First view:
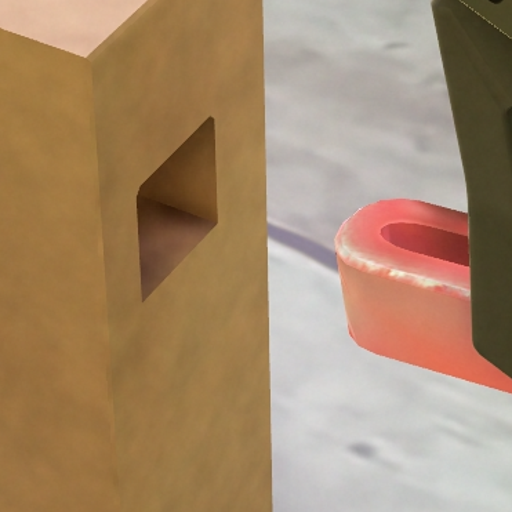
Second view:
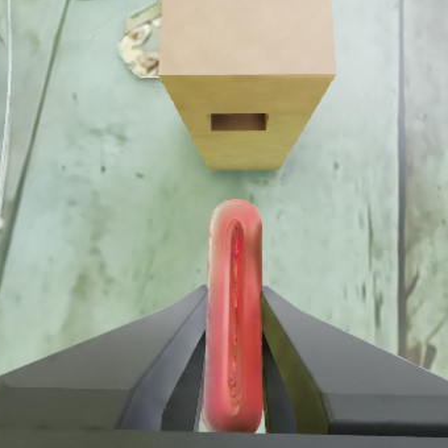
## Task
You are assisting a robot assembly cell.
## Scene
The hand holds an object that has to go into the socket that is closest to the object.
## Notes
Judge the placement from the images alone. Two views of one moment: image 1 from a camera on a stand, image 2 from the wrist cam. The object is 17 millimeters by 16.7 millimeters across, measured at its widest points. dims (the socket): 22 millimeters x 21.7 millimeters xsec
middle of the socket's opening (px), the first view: [178, 207]
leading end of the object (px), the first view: [349, 261]
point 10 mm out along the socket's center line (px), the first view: [234, 228]
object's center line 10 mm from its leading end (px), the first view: [408, 278]
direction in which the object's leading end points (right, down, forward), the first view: [-0.86, -0.24, 0.45]
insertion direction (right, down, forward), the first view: [-0.88, -0.32, 0.36]
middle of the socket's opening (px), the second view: [238, 122]
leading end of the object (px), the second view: [237, 203]
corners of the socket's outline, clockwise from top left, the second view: [205, 113], [269, 113], [265, 130], [210, 131]
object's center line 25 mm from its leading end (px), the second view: [236, 280]
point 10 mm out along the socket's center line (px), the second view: [238, 149]
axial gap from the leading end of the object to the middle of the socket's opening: 29.7 mm
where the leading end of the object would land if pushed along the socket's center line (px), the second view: [237, 121]
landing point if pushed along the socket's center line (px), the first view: [177, 199]
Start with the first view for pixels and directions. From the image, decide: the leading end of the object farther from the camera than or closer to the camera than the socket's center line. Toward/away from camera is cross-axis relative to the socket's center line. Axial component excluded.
closer
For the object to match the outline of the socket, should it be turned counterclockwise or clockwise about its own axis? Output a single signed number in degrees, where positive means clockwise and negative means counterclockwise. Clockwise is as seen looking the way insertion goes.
+3
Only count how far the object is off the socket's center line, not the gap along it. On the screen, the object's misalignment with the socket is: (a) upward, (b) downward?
(a) upward
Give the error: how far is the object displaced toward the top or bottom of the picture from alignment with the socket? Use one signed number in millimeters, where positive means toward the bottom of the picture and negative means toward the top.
-1.1 mm
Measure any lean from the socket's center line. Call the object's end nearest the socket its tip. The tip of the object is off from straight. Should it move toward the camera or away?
toward
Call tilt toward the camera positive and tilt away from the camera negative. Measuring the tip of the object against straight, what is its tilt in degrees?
-5°
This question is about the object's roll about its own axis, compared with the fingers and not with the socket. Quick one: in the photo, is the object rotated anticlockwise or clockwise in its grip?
It's rotated anticlockwise in its grip.
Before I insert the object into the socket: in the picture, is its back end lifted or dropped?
Lifted
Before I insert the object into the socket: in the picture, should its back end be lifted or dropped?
Dropped
